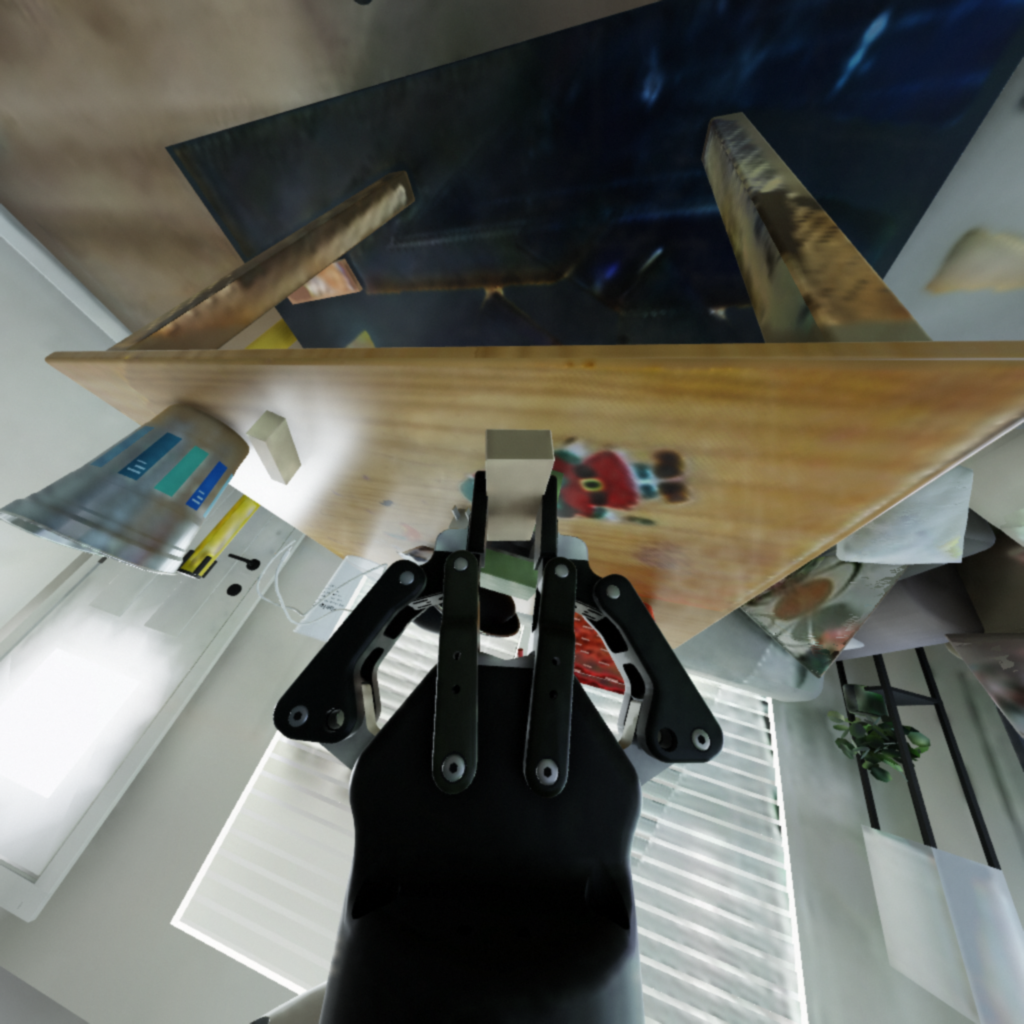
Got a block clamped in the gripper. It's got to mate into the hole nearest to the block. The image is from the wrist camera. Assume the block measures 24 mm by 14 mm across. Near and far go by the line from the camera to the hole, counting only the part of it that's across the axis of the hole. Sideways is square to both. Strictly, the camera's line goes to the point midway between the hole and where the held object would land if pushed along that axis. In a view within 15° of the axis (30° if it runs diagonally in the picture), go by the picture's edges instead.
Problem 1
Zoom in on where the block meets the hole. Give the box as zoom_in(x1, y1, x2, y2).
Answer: zoom_in(410, 430, 580, 600)
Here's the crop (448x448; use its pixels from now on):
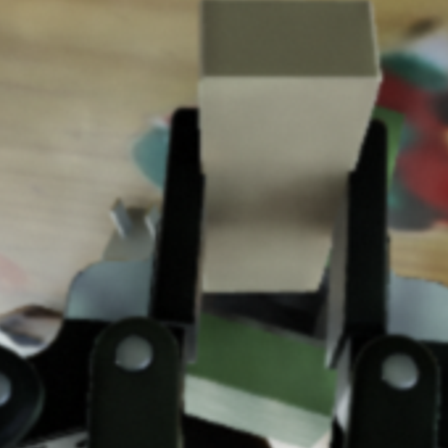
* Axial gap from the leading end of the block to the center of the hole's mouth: 9.5 mm
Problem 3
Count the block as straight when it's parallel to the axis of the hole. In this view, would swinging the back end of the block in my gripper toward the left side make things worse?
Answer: Yes
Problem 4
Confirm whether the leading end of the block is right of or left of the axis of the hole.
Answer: Left
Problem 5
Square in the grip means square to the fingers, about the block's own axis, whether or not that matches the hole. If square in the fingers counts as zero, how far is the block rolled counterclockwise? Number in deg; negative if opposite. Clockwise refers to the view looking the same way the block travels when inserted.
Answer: 5
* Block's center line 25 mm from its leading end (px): (266, 208)
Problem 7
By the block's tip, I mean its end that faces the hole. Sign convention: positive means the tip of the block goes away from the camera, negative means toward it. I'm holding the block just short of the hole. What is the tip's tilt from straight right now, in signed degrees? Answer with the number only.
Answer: 2
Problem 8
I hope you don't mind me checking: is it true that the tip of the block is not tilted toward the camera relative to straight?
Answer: Yes
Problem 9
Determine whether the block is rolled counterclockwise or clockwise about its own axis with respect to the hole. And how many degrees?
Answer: Counterclockwise, 17°
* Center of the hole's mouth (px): (278, 292)
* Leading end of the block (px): (259, 262)
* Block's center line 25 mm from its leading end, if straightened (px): (280, 208)
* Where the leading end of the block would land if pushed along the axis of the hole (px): (253, 279)
